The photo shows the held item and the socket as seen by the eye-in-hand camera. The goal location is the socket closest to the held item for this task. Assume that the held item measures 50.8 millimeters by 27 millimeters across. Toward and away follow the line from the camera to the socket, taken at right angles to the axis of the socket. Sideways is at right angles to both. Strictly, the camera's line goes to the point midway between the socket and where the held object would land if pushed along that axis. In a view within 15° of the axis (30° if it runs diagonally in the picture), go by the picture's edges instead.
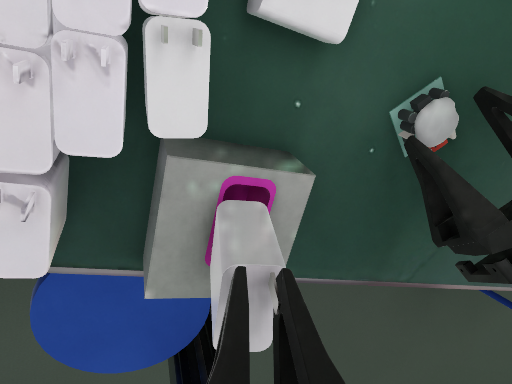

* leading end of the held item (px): x=237, y=240
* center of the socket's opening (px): x=239, y=225
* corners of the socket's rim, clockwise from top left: x=226, y=182, x=272, y=188, x=251, y=262, x=208, y=261
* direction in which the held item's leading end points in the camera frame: [-0.14, -0.47, 0.87]
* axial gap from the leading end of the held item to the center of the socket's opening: 14.1 mm
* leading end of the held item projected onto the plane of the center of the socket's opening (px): x=231, y=227
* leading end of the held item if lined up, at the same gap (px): x=246, y=238
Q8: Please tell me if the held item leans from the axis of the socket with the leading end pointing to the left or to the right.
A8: right
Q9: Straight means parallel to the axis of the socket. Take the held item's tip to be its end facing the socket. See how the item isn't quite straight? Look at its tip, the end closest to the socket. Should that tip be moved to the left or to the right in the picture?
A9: Left
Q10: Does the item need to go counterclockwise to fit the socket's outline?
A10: No
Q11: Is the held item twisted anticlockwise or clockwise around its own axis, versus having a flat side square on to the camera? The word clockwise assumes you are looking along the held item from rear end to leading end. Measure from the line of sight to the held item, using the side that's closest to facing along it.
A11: clockwise
